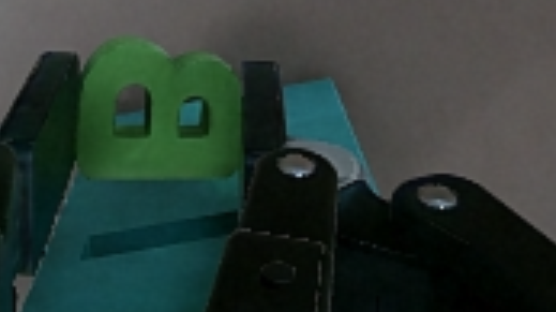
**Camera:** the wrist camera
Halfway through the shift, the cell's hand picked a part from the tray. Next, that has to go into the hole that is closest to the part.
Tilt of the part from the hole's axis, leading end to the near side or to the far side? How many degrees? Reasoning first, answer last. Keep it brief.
If it were straight, the part would be seen about 67° from end-on
It's seen about 71° from end-on
Its back end leans 71 - 67 = 4° to the far side, so its leading end points to the near side
Answer: Near side, 4°

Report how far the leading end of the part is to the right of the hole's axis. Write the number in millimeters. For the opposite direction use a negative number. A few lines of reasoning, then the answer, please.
Leading end at (156, 171), hole at (165, 234)
Gap along the axis ≈ 13.2 mm
Pushed straight in, it lands at (168, 237)
Its miss has a component of 2.7 px right
Scale that way ≈ 5.24 px/mm
Offset = 2.7 / 5.24 = 0.5 mm
Answer: 0.5

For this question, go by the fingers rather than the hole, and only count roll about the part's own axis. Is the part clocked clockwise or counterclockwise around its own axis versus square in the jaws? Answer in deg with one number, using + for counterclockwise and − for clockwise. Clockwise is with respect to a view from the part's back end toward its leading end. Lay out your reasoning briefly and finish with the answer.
Across its leading end, its midline runs from (77, 172) to (231, 171)
Square in the fingers, that would run from (78, 166) to (233, 177)
So it's rolled about 13° counterclockwise
Answer: 13

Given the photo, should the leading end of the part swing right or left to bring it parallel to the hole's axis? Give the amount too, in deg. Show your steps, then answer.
Leading end at (156, 171)
20 mm back along its center line: (164, 66)
If it were straight, that would be at (137, 70)
The difference has a component of 27.2 px right
At about 5.28 px/mm, that's 27.2 / 5.28 = 5.2 mm
Its back end leans asin(5.2 / 20) = 15° that way, so its leading end points left
Answer: Right, 15°

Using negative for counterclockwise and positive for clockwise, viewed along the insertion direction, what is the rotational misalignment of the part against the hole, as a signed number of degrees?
-13°
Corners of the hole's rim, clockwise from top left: (87, 236), (245, 209), (247, 232), (80, 260)
